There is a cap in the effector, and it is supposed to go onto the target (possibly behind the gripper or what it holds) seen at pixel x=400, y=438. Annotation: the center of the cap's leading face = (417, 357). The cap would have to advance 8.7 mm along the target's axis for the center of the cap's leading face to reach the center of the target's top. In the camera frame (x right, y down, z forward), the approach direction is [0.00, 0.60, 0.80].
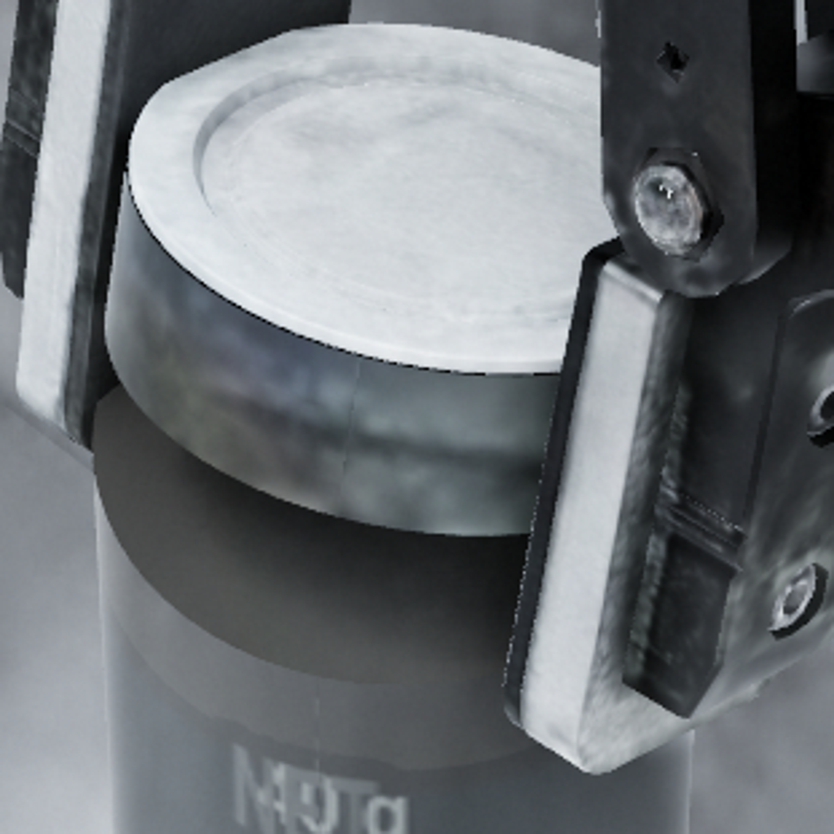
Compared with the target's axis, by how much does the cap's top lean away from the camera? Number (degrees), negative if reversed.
18
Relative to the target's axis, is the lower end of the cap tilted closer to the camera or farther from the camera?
closer
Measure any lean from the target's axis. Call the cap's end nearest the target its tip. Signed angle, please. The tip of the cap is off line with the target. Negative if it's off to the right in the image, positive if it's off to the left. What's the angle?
8°
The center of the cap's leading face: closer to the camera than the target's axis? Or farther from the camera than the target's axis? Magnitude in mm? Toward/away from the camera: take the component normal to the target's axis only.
0.2 mm closer
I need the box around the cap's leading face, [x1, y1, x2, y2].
[106, 190, 727, 535]
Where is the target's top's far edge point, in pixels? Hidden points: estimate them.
(401, 201)
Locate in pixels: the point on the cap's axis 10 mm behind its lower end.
(439, 225)
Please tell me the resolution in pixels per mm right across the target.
15.4
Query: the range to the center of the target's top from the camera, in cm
49.3 cm
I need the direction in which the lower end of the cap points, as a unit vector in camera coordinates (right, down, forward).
[-0.13, 0.81, 0.57]
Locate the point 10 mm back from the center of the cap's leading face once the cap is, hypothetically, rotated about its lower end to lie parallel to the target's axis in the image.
(417, 256)
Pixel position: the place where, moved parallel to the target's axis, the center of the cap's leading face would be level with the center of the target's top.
(416, 441)
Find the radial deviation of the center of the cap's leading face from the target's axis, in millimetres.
1.1
